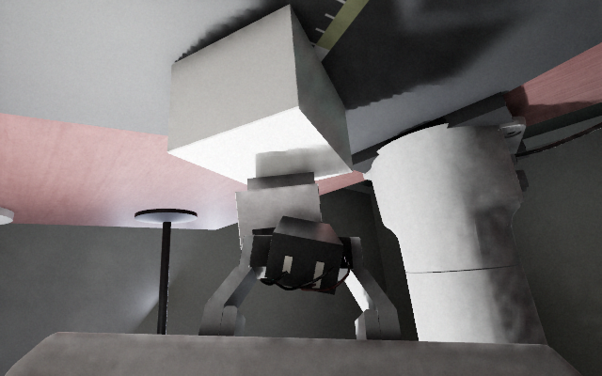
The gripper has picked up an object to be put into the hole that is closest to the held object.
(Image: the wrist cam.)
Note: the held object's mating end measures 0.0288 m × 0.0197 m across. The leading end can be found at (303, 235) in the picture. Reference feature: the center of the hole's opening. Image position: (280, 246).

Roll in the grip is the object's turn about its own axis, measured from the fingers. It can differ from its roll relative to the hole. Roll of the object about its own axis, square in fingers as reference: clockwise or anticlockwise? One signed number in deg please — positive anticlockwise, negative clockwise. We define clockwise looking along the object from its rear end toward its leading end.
-9
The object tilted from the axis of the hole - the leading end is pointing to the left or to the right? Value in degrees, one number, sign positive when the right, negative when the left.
0
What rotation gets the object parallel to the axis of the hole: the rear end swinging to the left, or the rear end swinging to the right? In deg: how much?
0°
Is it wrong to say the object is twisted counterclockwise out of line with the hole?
Yes
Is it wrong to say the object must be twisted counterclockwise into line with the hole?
No
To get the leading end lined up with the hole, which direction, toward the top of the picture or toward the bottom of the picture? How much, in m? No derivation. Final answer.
0.0077 m down
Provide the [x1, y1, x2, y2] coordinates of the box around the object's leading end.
[279, 215, 329, 253]
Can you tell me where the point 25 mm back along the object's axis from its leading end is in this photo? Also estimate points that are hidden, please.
(303, 244)
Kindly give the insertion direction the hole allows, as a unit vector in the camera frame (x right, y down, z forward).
[0.01, 0.00, 1.00]
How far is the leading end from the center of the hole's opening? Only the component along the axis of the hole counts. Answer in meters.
Can't tell exactly when looking along the axis: roughly 0.0000 to 0.0170 m. A look from the side would settle it.
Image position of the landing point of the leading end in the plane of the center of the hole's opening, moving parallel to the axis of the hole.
(303, 233)
